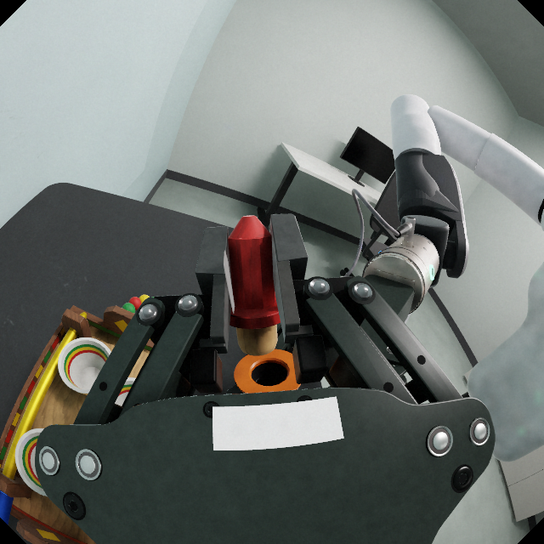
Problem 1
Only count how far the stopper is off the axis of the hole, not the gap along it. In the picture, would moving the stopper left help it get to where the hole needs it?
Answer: No

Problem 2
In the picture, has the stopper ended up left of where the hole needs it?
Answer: Yes

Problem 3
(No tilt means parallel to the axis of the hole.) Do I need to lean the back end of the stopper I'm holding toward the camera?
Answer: Yes.
